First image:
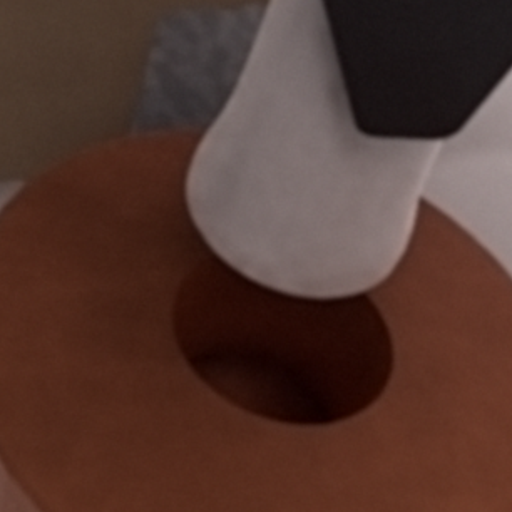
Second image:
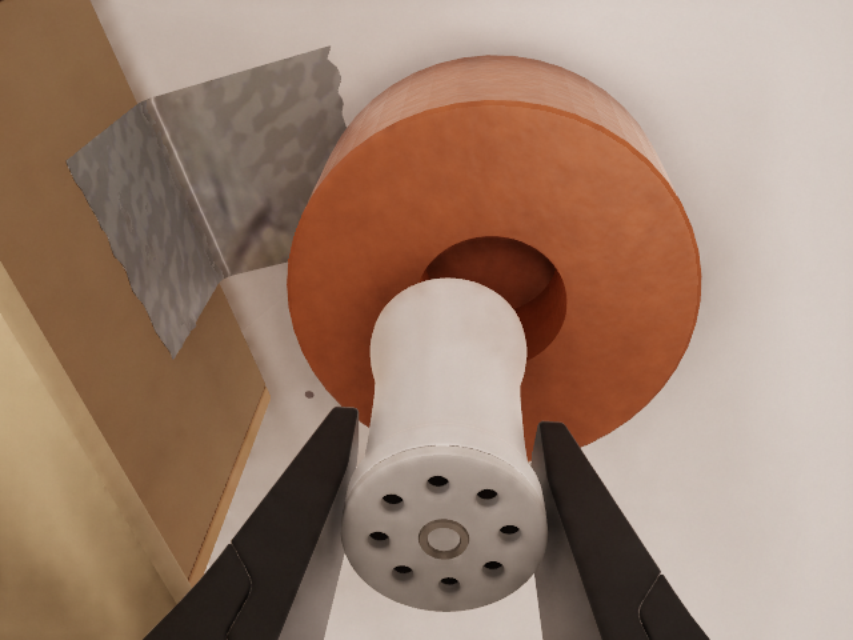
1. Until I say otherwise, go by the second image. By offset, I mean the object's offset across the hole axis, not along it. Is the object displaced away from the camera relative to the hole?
Yes

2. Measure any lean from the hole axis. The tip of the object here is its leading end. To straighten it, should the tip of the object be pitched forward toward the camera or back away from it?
The tip should be pitched forward toward the camera.

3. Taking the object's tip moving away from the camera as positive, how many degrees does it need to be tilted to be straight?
-2°

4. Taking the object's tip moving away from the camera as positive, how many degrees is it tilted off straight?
2°

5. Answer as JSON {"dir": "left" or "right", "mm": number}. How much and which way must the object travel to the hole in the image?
{"dir": "right", "mm": 8}

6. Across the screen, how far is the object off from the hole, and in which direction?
8 mm to the left

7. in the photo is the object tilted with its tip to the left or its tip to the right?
left

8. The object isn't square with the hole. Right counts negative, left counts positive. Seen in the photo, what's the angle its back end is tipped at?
-2°

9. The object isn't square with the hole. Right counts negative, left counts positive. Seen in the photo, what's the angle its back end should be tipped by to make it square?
2°
